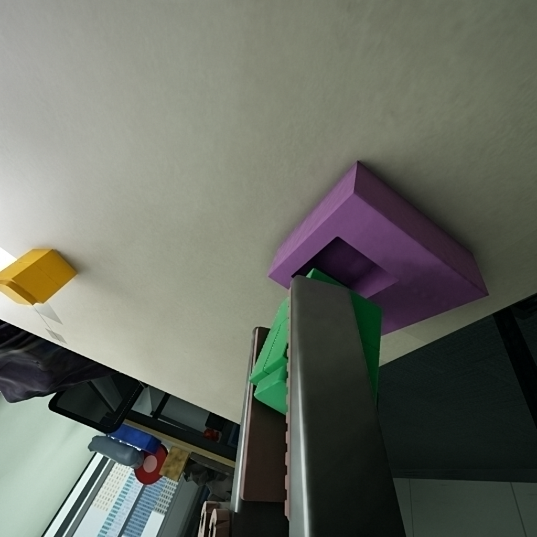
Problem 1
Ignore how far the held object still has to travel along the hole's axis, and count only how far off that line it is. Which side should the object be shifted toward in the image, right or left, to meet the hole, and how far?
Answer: Right, 4.1 mm
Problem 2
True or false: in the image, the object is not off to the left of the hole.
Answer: False
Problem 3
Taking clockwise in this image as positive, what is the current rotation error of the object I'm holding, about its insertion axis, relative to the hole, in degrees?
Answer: -8°
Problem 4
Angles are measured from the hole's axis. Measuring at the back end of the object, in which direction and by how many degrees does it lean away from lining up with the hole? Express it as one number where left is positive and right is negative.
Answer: +4°
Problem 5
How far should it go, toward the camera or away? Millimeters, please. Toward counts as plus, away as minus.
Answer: +4.9 mm
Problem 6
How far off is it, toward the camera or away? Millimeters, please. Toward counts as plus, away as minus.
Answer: -4.9 mm
